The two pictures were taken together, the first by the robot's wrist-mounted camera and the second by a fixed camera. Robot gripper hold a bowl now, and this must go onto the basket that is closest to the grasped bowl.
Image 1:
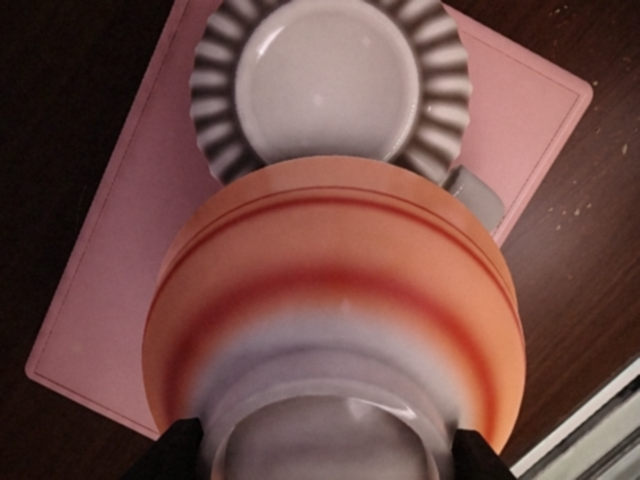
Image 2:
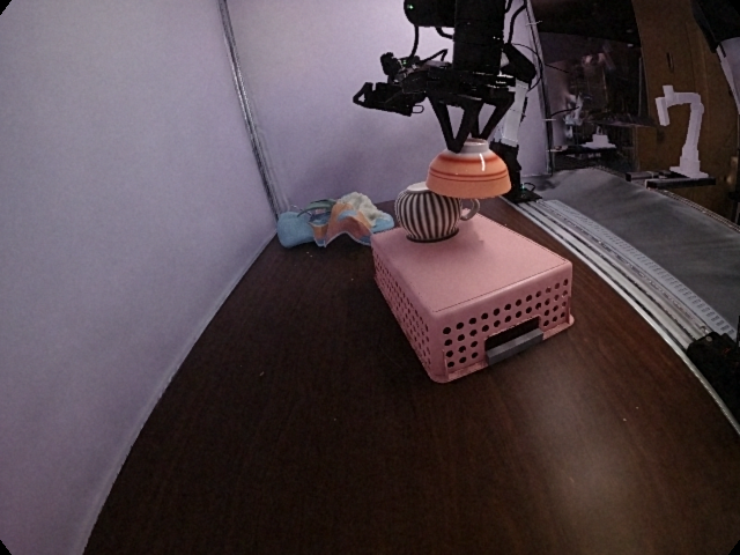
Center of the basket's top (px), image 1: (281, 246)
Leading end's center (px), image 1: (331, 335)
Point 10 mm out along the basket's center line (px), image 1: (278, 250)
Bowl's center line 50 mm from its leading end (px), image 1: (325, 455)
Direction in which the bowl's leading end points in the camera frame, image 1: [0.05, -0.32, 0.95]
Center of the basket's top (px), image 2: (456, 244)
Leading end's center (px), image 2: (468, 184)
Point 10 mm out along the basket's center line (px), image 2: (455, 238)
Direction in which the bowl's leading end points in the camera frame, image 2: [0.12, 0.82, 0.56]
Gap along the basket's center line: 80.3 mm
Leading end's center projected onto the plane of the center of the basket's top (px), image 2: (473, 238)
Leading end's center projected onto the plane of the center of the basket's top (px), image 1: (336, 271)

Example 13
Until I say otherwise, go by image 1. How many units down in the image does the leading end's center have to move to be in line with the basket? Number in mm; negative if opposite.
-12.5

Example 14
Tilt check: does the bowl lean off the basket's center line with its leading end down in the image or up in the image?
Up

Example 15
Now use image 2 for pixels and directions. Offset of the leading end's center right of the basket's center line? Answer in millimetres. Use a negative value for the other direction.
26.1

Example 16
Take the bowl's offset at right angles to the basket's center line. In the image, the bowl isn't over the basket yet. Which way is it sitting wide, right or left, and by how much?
Right, 26.1 mm

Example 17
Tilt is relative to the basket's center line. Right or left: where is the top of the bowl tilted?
right

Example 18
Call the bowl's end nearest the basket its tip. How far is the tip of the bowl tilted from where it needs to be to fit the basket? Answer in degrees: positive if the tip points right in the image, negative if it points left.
-6.5°
